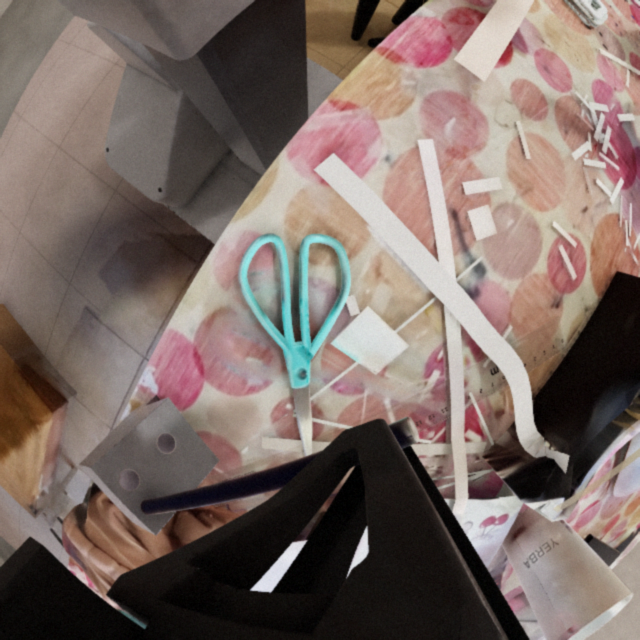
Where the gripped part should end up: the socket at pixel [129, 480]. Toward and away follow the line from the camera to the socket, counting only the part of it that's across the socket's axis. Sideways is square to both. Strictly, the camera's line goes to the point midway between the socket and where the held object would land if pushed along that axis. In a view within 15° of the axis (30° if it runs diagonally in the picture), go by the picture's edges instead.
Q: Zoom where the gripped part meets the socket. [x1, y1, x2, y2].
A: [70, 430, 200, 560]
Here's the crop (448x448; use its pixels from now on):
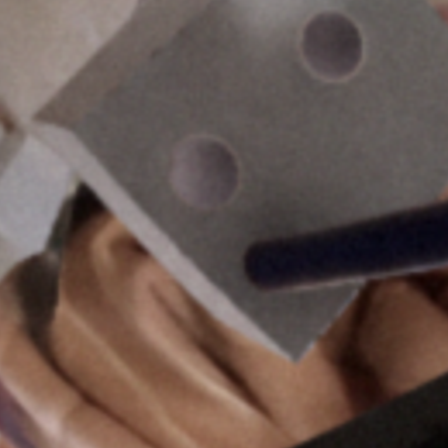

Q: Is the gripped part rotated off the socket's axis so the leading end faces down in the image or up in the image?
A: Down

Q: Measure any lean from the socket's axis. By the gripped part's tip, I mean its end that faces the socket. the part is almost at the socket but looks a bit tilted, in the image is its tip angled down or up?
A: its tip is angled down.

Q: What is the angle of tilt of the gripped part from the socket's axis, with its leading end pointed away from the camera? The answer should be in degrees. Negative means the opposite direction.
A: -8.3

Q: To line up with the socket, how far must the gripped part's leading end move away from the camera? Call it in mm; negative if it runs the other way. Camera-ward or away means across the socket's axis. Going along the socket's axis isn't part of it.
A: -11

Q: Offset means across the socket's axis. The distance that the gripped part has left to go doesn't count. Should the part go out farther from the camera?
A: No

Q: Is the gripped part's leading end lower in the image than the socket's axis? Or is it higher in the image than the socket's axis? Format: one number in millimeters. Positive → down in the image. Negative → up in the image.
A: +11

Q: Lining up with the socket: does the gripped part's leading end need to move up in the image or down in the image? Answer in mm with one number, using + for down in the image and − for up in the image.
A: -11
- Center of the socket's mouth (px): (205, 172)
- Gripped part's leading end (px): (265, 266)
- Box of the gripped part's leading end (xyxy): [241, 239, 288, 293]
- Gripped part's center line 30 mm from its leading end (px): (382, 245)
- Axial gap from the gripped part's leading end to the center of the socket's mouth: 4 mm
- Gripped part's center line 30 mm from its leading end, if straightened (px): (345, 297)
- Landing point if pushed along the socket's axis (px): (255, 262)
